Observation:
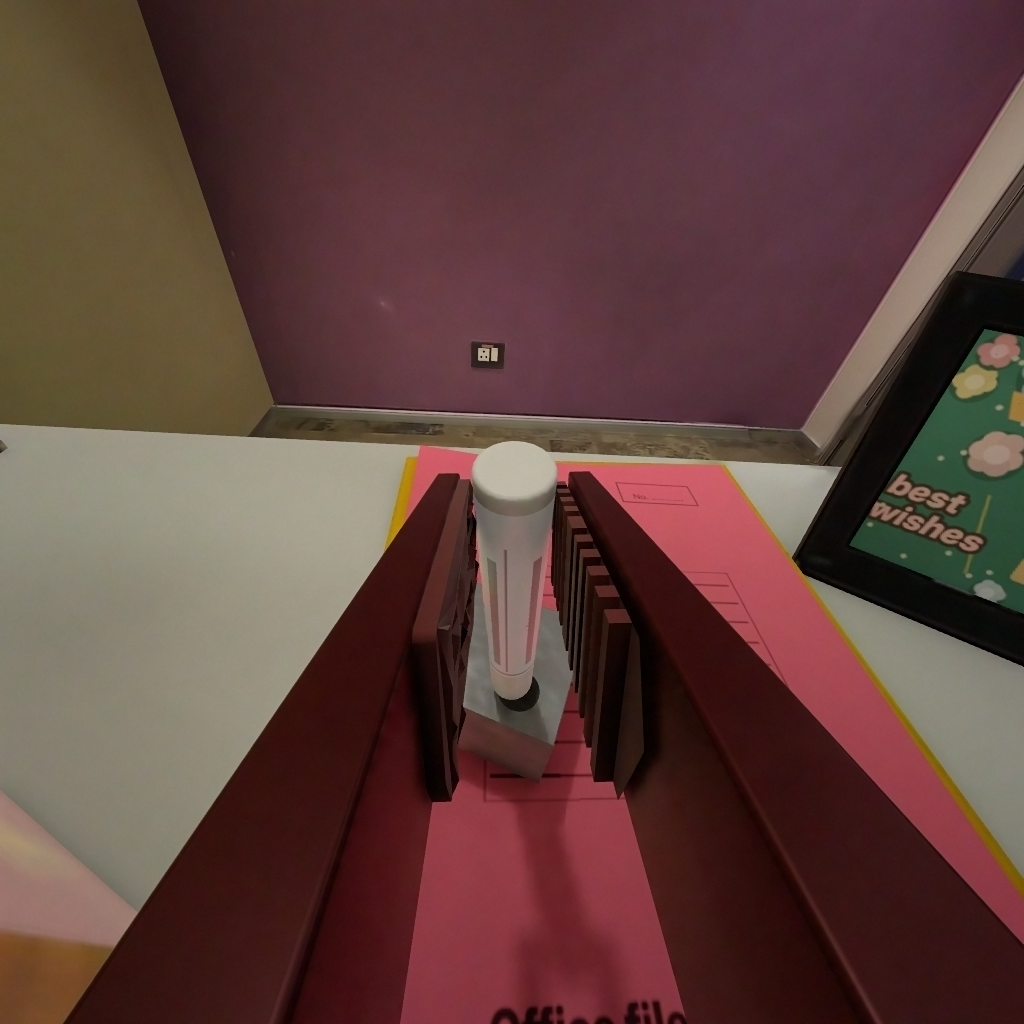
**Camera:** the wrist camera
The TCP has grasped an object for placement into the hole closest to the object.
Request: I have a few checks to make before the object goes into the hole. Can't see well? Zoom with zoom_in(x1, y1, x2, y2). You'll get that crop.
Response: zoom_in(400, 550, 600, 750)
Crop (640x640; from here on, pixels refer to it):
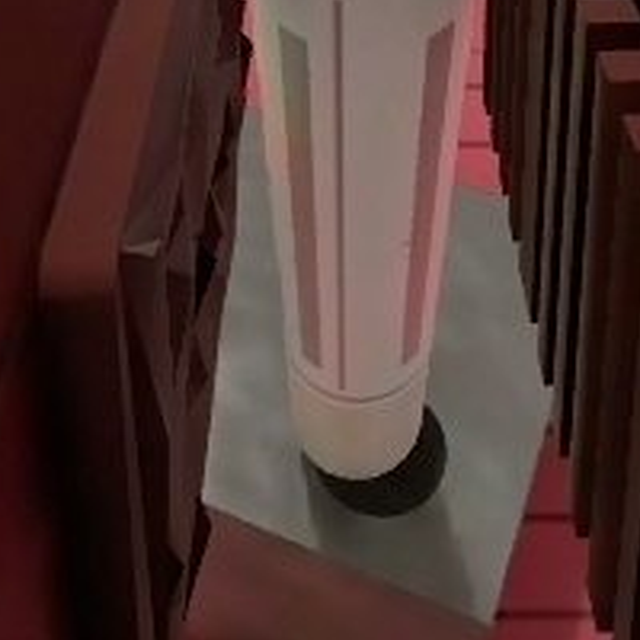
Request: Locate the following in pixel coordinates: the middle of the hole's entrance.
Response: (379, 447)
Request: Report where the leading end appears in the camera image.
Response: (357, 413)
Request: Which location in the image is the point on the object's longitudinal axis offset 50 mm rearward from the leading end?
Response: (360, 215)
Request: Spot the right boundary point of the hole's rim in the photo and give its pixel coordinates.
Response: (446, 462)
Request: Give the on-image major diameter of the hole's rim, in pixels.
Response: 137 px
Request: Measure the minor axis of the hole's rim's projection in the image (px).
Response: 130 px
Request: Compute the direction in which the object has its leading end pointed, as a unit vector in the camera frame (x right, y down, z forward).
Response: [-0.01, 0.64, 0.77]
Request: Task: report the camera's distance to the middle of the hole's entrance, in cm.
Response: 16.6 cm
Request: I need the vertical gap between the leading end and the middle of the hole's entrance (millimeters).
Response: 4 mm
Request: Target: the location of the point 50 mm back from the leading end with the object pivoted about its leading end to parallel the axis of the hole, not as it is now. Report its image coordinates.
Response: (402, 148)
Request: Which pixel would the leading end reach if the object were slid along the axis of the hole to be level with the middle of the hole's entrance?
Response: (354, 431)
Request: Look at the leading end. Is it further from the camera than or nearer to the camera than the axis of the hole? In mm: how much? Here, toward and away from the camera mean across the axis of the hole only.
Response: further, 1 mm
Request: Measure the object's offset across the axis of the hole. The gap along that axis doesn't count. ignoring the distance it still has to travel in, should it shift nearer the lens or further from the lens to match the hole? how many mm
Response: nearer the lens, 1 mm
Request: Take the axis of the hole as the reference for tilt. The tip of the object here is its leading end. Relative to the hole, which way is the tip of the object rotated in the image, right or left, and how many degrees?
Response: Right, 3 degrees
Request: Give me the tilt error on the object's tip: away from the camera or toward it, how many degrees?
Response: Away from the camera, 8°
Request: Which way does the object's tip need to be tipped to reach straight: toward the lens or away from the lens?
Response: Toward the lens, by 8°.
